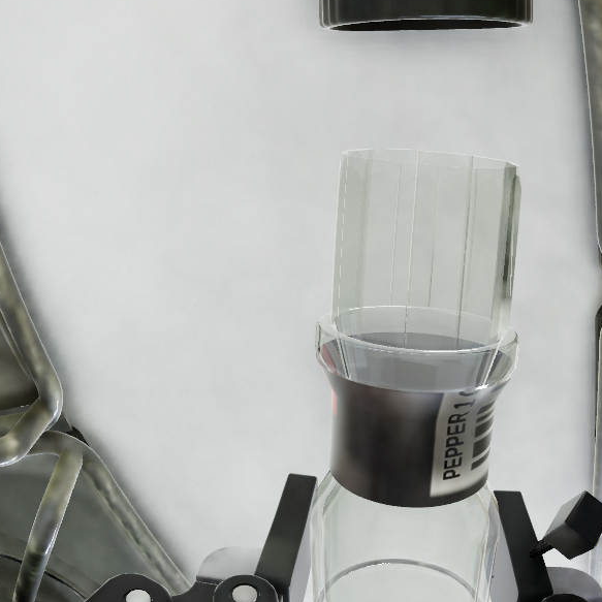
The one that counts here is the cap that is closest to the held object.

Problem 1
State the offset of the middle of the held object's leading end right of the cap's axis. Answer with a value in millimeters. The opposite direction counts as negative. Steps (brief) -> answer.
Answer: Leading end at [430, 158], cap at [425, 24]
Gap along the axis ≈ 27.5 mm
Pushed straight in, it lands at [428, 23]
Its miss has a component of 2.4 px right
Scale that way ≈ 5.01 px/mm
Offset = 2.4 / 5.01 = 0.5 mm
So: +0.5
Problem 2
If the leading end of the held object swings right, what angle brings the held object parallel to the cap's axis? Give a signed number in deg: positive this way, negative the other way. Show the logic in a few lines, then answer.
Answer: Leading end at [430, 158]
50 mm back along its center line: [413, 392]
If it were straight, that would be at [435, 366]
The difference has a component of 20.8 px left
At about 4.37 px/mm, that's 20.8 / 4.37 = 4.8 mm
Its tail end leans asin(4.8 / 50) = 6° that way, so its leading end points right
So: -6
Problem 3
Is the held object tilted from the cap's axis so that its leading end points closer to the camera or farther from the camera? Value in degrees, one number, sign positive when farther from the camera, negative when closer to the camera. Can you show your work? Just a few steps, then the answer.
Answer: If it were straight, the held object would be seen about 101° from end-on
It's seen about 86° from end-on
Its tail end leans 101 - 86 = 15° closer to the camera, so its leading end points farther from the camera
So: +15
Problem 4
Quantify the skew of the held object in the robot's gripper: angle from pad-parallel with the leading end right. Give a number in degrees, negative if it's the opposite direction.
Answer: -2
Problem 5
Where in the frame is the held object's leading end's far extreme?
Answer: [428, 164]
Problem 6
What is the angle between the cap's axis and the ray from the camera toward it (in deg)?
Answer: 87
